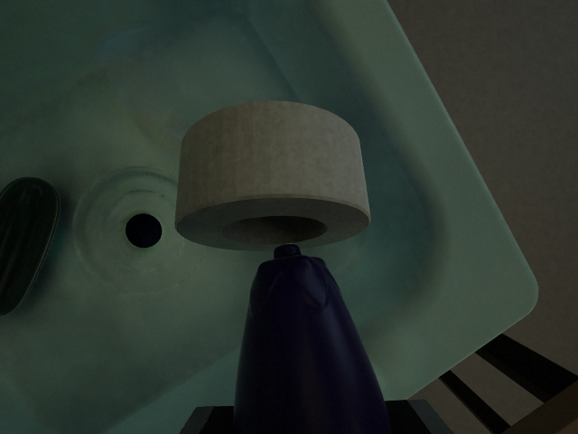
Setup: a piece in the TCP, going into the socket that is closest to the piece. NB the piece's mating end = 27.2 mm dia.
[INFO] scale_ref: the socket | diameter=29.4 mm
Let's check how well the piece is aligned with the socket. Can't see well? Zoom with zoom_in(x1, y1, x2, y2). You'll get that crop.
zoom_in(90, 84, 440, 434)
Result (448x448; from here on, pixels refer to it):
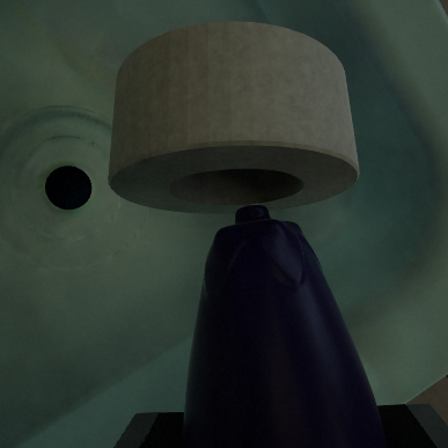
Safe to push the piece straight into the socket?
Not yet. Tilt the piece's tail end 5.4 degrees left and 2.2 degrees closer to the camera, pivoting on its leading end. Move the piece 2.9 mm left. Then guide it straight in.
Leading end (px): (250, 206)
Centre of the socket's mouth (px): (236, 190)
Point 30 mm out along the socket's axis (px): (241, 340)
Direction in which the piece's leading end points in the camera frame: [-0.14, -0.95, 0.27]
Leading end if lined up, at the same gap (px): (237, 207)
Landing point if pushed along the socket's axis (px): (249, 188)
